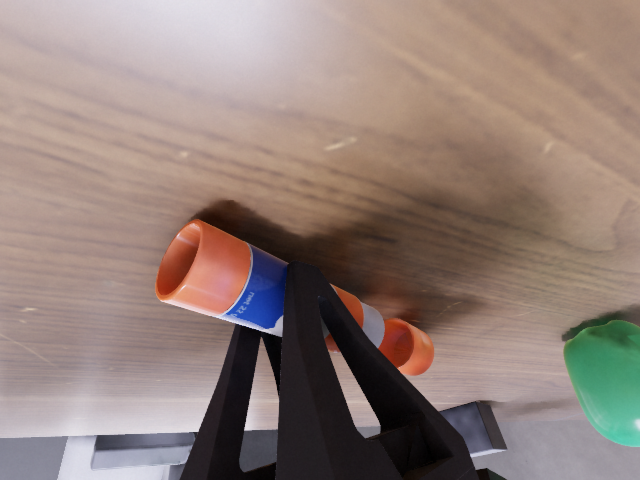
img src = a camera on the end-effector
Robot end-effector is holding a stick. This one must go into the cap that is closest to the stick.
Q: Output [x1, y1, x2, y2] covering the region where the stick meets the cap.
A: [210, 180, 470, 440]
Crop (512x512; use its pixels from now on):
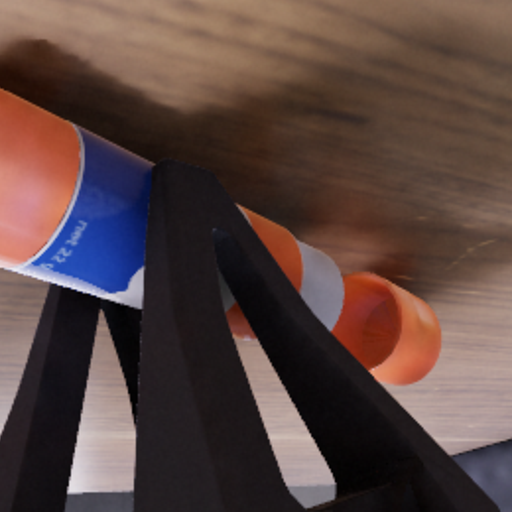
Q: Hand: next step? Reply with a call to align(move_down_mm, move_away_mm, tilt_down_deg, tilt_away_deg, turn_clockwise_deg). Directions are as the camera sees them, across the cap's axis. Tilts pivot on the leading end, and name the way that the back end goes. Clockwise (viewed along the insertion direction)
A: align(0.1, 1.8, -1, -1, 0)
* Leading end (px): (301,297)
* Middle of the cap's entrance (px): (356,320)
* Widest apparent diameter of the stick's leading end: 101 px
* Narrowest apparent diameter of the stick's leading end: 80 px
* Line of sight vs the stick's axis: 38°
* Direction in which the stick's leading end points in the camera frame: [0.66, 0.40, 0.63]
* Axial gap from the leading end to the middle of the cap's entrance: 28.8 mm
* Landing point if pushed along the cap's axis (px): (362,322)
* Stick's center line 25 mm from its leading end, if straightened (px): (236,270)
